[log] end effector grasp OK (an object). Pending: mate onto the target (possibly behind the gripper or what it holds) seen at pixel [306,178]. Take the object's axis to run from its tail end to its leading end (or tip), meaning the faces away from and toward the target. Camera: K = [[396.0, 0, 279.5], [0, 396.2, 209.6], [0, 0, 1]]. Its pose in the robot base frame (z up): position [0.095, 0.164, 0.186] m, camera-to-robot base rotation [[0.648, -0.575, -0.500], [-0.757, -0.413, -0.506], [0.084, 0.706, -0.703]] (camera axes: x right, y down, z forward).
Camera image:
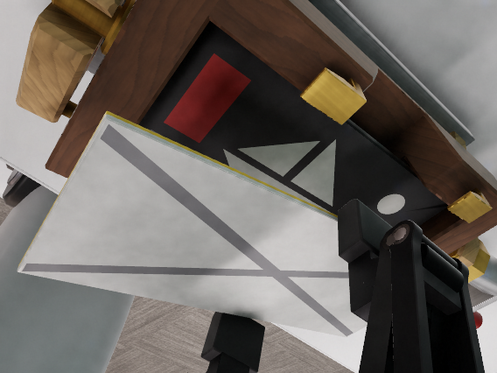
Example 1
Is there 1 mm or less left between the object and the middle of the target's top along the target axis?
no
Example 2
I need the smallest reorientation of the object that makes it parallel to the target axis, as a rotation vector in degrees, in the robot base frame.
[-7, 0, 0]
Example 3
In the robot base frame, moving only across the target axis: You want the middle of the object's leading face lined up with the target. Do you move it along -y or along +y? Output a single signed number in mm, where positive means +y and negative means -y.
-13
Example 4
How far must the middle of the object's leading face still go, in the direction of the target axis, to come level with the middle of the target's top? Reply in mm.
43 mm
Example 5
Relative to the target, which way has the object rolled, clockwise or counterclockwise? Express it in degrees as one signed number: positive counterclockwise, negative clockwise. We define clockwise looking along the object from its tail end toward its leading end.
1
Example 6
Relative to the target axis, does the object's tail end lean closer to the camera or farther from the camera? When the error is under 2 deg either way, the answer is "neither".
farther
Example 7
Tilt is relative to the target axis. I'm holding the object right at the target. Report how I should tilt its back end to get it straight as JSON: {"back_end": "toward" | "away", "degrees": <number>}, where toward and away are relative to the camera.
{"back_end": "toward", "degrees": 5}
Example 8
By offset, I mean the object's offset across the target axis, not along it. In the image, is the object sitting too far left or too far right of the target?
Left
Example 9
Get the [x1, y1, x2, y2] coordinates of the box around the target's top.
[119, 11, 454, 268]
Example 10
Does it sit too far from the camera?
No.
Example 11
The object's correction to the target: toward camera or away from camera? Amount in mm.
Away from camera, 4 mm.
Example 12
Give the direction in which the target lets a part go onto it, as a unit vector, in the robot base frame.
[0.00, 0.00, -1.00]
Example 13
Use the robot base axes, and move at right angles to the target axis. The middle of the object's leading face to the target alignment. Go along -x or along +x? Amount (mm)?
+x, 9 mm
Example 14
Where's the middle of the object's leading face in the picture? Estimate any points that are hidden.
[274, 266]
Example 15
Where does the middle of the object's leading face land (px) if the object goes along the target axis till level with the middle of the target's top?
[266, 176]
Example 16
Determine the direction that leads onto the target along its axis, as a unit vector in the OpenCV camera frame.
[-0.08, -0.71, 0.70]
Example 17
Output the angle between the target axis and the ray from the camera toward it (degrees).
41 deg
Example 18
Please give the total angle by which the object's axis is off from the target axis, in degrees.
7 deg
